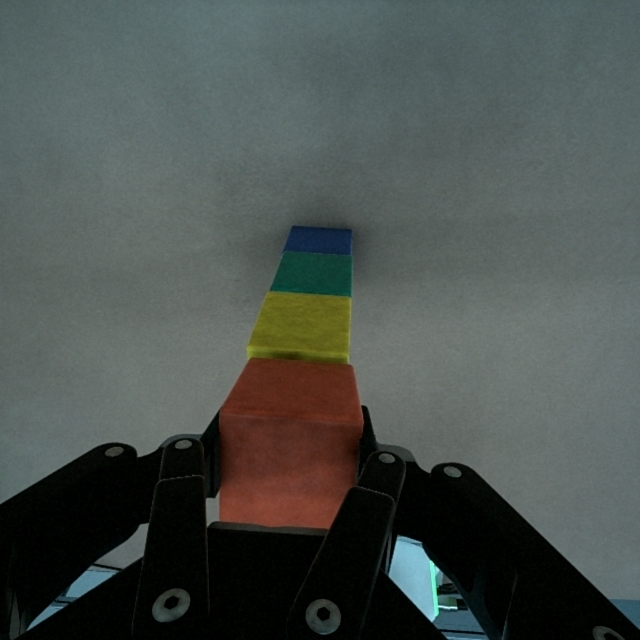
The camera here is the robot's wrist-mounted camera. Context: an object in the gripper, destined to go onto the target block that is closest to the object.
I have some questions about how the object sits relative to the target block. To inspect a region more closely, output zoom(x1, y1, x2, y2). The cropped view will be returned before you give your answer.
zoom(200, 290, 480, 570)
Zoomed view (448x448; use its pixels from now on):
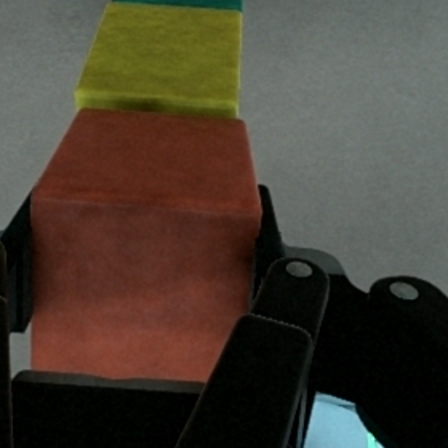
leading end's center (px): (157, 188)
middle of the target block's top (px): (155, 154)
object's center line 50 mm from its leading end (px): (141, 295)
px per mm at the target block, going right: 3.1
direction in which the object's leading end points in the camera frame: [0.02, -0.25, 0.97]
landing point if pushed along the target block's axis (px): (163, 155)

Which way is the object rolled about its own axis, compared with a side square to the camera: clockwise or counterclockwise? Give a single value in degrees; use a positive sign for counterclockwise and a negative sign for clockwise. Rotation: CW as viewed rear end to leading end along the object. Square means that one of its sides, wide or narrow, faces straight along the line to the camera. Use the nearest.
5

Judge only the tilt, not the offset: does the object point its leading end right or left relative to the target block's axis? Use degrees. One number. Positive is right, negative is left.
0

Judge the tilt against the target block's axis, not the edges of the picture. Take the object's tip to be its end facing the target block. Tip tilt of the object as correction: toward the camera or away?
As correction, the tip should be tilted 24° toward the camera.

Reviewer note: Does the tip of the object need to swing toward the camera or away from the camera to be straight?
The tip needs to swing 24° toward the camera.

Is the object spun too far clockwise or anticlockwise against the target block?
clockwise
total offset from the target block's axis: 2.5 mm
